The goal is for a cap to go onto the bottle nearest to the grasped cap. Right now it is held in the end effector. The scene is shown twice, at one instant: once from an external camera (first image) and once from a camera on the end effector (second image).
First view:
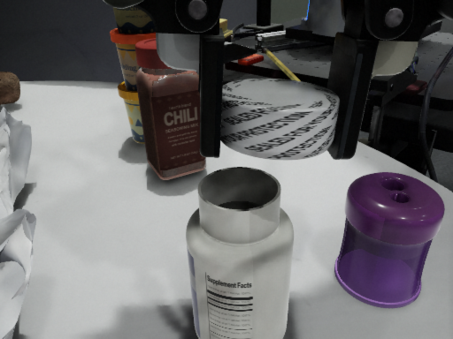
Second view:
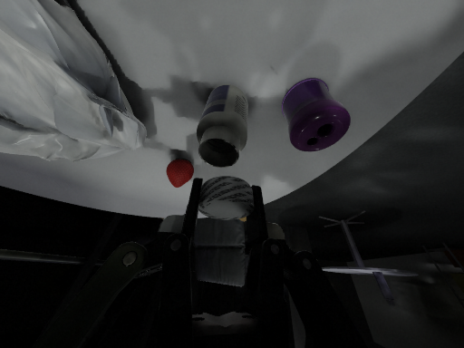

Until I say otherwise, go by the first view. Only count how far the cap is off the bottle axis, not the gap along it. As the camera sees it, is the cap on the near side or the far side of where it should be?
the near side

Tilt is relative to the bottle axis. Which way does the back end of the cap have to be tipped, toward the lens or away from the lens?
Toward the lens

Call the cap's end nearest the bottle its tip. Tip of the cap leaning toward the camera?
Yes

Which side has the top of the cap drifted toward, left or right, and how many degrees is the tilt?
Right, 3°

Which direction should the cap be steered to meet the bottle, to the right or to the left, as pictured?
It should be steered to the left.

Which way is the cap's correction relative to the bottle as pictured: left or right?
Left

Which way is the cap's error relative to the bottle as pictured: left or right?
Right
